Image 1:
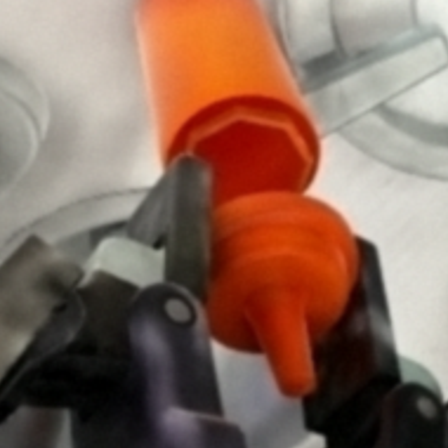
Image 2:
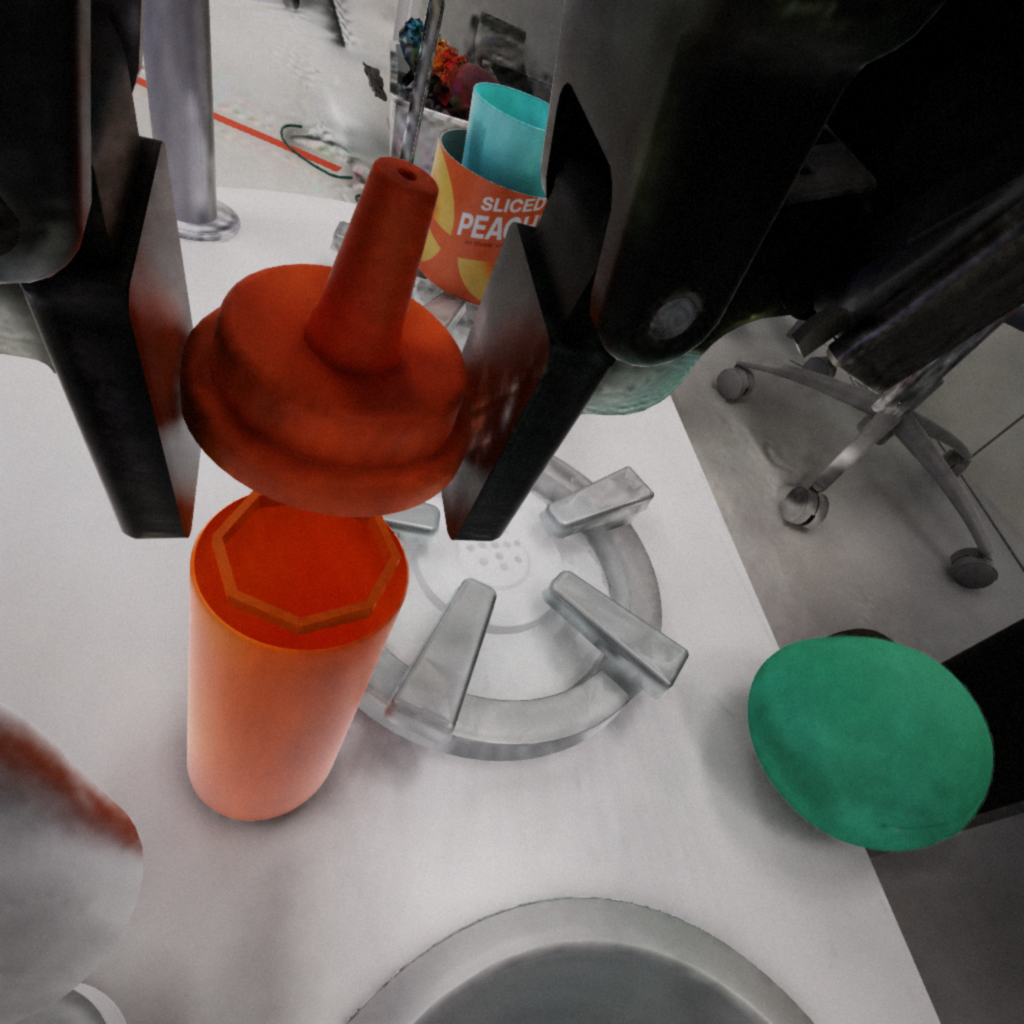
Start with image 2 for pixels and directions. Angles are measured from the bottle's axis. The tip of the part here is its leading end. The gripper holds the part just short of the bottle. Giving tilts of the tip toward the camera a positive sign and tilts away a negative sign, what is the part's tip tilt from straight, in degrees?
-3°

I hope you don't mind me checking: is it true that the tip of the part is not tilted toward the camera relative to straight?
Yes

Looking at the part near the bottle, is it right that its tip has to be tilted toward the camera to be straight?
Yes

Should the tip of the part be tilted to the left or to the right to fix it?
The tip should be tilted to the right.

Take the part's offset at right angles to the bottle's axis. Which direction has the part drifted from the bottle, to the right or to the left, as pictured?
It has drifted to the right.

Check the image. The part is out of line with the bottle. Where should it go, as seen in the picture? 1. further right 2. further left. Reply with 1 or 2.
2
